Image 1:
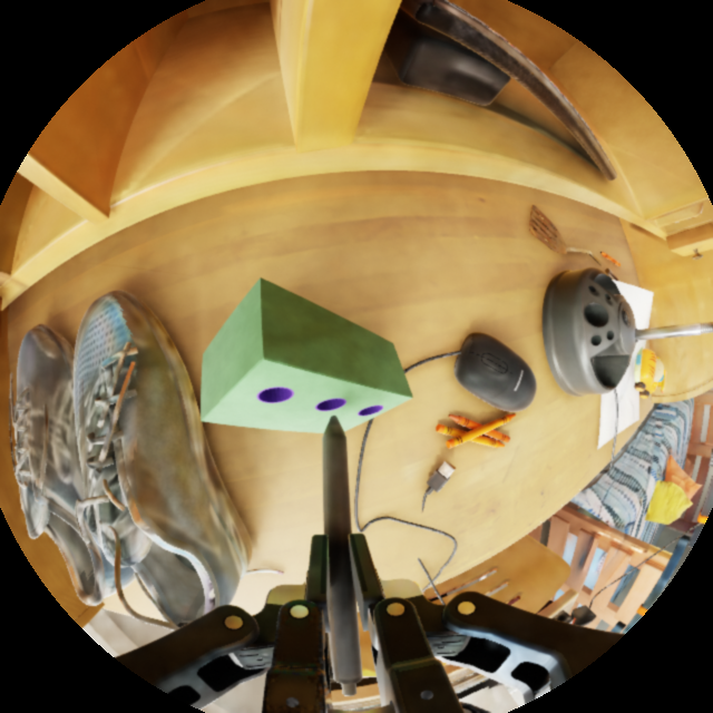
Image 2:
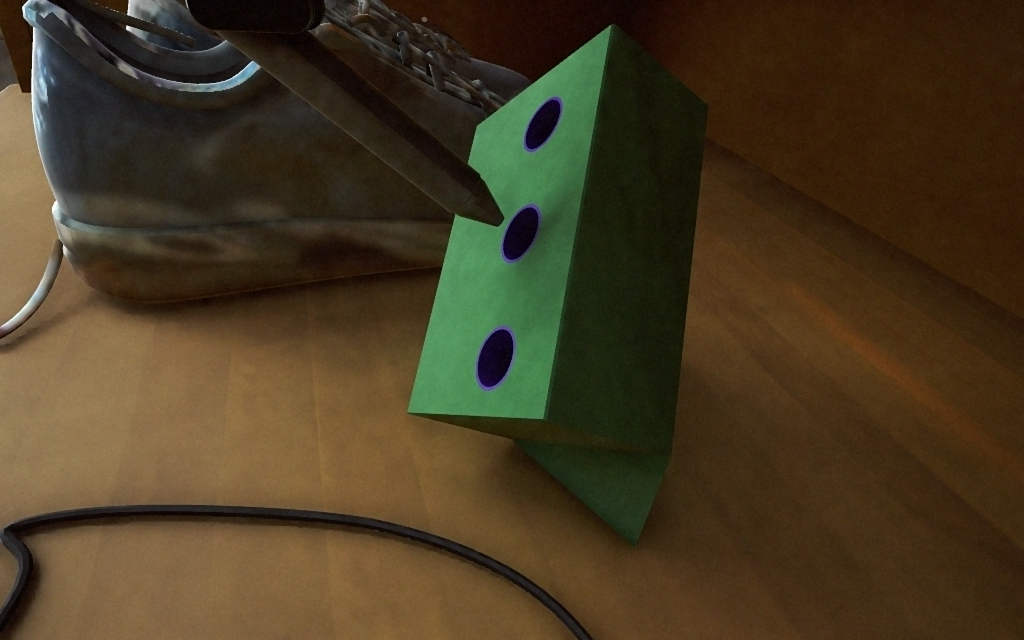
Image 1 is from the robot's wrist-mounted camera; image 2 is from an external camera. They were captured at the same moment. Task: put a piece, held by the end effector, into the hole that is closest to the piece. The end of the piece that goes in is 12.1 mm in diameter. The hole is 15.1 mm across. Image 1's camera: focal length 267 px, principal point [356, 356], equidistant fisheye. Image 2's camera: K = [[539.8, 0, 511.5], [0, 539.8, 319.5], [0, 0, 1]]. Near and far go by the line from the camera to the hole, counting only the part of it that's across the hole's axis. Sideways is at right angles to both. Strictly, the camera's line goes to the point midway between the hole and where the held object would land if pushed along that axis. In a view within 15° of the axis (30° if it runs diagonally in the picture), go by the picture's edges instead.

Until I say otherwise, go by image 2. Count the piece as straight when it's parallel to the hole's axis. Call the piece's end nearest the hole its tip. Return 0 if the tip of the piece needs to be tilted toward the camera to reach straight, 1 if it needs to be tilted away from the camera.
1

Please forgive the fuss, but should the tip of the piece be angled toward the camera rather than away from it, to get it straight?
No

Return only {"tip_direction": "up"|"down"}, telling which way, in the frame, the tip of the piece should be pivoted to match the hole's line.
{"tip_direction": "up"}

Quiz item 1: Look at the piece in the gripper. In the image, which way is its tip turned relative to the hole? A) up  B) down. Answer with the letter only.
B

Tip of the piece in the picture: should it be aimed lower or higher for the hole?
higher
